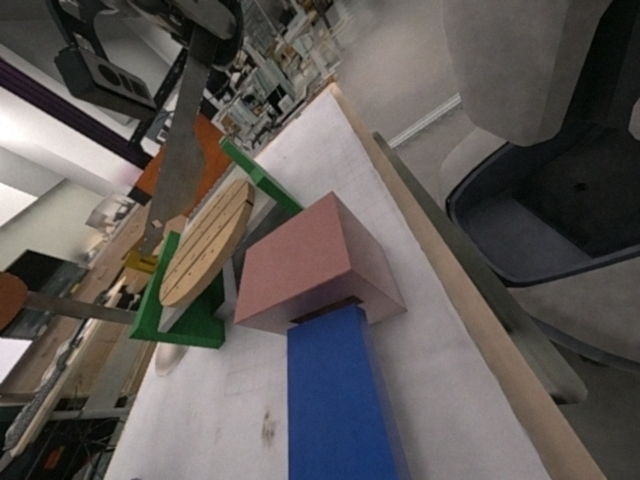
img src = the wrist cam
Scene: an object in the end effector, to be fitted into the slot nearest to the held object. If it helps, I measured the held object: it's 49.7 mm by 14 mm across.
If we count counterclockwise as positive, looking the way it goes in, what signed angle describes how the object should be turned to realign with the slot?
3°

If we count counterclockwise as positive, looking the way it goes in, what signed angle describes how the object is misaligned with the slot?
-3°
